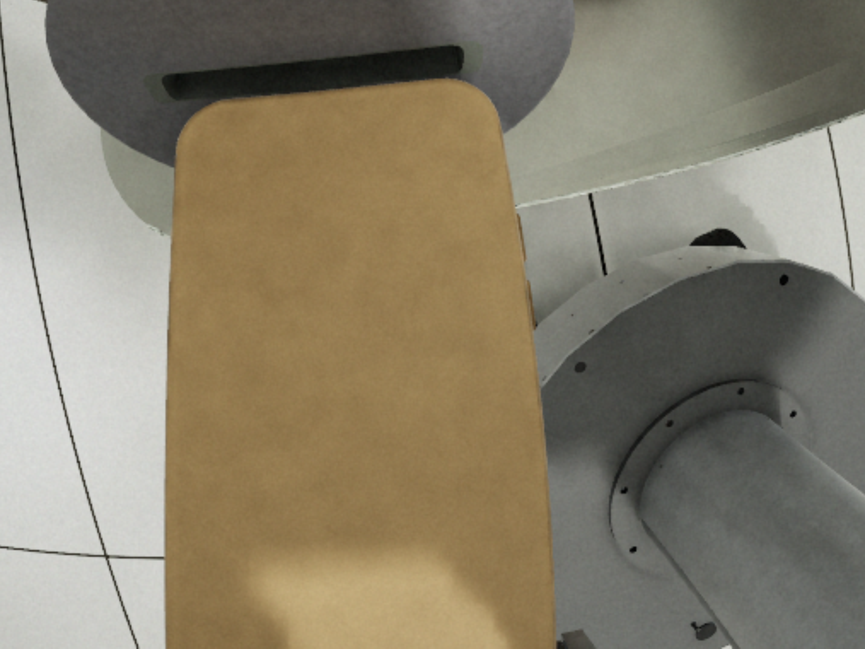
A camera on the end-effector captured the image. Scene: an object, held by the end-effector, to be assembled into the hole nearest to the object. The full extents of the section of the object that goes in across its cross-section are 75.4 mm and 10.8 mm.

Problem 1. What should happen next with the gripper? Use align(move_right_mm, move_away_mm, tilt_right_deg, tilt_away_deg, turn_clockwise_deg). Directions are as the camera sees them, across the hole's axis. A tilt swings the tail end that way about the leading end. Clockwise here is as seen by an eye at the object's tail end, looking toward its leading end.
align(-5.6, 2.7, -1, -6, -2)

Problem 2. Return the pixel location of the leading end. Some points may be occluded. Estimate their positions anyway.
(334, 95)

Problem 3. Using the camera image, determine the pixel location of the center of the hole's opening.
(310, 74)

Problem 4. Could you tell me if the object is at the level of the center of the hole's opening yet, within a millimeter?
No

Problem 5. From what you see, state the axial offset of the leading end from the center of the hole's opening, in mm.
8.2

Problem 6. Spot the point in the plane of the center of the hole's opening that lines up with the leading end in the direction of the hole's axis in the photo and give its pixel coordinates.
(333, 67)

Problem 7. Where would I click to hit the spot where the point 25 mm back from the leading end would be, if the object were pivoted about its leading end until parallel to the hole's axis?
(337, 189)

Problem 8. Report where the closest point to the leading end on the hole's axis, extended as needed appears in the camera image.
(311, 102)
